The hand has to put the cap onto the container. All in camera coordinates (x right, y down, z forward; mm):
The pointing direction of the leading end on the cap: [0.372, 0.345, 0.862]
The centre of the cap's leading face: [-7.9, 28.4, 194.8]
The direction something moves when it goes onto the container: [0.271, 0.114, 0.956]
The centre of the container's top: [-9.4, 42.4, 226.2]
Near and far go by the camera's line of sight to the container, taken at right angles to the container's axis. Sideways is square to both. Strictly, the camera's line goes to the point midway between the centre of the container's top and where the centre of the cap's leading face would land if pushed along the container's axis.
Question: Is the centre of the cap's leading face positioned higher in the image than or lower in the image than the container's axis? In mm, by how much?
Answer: higher, 8.5 mm

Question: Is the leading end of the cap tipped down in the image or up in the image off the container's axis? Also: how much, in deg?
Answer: down, 15 degrees

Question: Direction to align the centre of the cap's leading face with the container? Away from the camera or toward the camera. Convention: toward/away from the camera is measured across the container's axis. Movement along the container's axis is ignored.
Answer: away

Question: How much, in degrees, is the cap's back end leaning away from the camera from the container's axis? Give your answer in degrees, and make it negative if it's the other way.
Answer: 5
